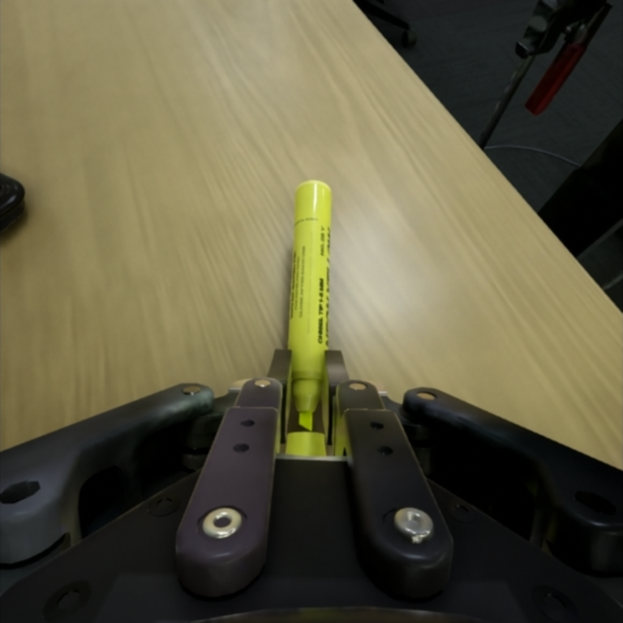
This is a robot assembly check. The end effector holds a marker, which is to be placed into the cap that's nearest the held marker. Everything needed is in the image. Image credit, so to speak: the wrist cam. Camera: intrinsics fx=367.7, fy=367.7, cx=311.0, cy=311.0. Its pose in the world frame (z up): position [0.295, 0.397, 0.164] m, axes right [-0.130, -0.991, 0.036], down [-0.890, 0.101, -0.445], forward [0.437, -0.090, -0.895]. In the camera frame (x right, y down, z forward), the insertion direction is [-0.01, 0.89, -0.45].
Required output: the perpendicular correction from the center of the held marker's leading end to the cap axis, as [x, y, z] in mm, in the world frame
[0.1, 0.6, -4.5]
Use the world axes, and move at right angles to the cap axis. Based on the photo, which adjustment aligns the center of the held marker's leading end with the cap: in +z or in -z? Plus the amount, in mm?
Hard to tell from this view: probably between 7 mm -z and 5 mm +z. A closer look or another angle would help.
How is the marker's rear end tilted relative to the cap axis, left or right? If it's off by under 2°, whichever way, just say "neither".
neither
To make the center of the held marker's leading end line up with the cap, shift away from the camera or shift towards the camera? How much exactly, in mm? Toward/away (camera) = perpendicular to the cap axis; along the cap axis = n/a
Unclear from this view: probably between 5 mm towards and 6 mm away. A closer look or another angle would help.
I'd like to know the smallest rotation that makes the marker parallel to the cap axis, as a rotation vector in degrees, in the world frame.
[1, 7, 1]
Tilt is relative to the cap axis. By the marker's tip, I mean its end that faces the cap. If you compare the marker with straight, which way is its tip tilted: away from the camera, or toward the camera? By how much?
Away from the camera, 7 degrees
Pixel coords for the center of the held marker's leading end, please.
(307, 431)
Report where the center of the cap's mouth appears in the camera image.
(305, 434)
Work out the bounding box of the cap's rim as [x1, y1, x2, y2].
[289, 432, 322, 437]
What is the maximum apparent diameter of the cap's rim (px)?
32 px
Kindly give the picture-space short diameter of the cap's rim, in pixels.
5 px
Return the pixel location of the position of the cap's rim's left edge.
(289, 434)
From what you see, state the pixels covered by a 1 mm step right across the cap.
2.5
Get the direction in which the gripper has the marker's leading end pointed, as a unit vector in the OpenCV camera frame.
[-0.03, 0.94, -0.33]
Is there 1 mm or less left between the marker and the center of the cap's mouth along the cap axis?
yes
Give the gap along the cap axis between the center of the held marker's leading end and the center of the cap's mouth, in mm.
1 mm
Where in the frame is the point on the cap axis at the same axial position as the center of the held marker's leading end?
(306, 432)
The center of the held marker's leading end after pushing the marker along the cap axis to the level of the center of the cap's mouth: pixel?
(307, 433)
